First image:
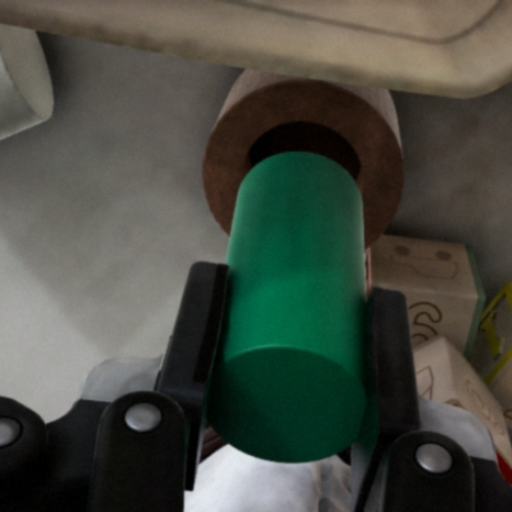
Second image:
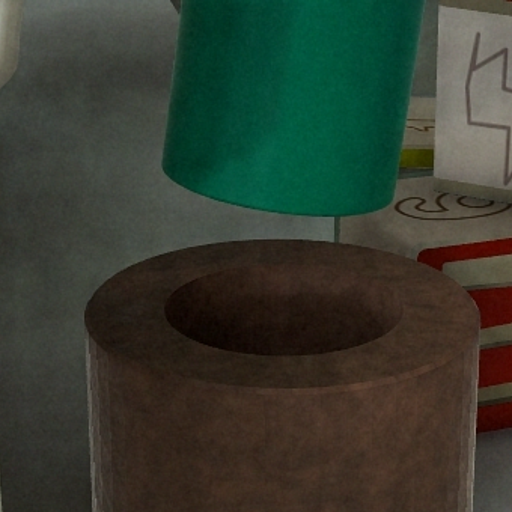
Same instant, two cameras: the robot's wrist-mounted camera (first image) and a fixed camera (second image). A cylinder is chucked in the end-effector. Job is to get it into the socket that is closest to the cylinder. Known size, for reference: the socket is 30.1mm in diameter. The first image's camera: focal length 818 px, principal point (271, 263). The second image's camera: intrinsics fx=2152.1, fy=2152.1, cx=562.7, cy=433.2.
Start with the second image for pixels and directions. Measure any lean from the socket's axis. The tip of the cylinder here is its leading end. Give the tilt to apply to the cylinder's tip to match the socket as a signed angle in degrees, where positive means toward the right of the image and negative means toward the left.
+7°

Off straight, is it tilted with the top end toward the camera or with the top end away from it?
Top away

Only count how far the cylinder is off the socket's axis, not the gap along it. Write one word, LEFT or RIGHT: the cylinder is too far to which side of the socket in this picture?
LEFT
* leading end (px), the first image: (299, 206)
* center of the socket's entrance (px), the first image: (302, 180)
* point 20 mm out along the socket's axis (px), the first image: (297, 216)
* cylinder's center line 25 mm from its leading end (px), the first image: (294, 275)
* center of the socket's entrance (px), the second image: (284, 307)
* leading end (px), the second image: (278, 183)
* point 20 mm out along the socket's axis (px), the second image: (284, 155)
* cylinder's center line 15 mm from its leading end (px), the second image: (294, 62)
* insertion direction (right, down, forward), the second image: [-0.06, 0.90, 0.43]
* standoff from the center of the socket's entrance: 16.5 mm
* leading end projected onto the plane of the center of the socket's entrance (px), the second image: (278, 308)
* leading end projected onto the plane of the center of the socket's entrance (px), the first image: (303, 177)

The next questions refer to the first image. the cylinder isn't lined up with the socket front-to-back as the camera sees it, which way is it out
forward, toward the camera

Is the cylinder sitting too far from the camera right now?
No

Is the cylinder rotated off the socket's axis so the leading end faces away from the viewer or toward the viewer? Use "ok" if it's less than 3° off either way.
toward
